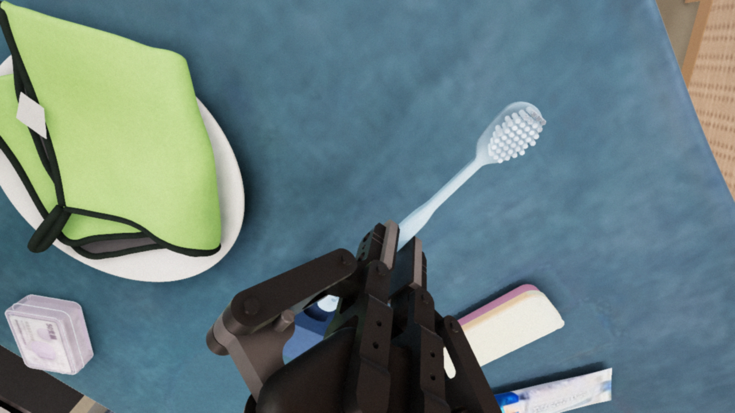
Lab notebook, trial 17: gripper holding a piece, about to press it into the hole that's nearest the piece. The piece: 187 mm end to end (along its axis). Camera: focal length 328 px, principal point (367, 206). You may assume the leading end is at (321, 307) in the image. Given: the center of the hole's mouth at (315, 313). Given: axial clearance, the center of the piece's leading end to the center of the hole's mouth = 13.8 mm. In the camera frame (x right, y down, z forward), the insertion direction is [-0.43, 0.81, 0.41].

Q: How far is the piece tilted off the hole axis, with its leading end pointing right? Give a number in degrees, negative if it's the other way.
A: -14

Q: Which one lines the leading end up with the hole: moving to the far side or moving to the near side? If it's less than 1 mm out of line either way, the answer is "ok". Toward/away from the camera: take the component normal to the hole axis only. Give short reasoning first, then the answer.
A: Leading end at (321, 307), hole at (315, 313)
Gap along the axis ≈ 13.8 mm
Pushed straight in, it lands at (314, 320)
Its miss has a component of 6.8 px to the near side
Scale that way ≈ 0.98 px/mm
Offset = 6.8 / 0.98 = 6.9 mm
Answer: far side

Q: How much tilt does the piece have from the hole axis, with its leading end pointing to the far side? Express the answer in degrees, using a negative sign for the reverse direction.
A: +10

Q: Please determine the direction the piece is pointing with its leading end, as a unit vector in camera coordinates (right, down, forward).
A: [-0.58, 0.61, 0.54]

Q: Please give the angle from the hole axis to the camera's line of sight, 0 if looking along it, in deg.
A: 46 degrees

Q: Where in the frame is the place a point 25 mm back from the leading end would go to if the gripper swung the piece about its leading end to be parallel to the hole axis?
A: (334, 283)
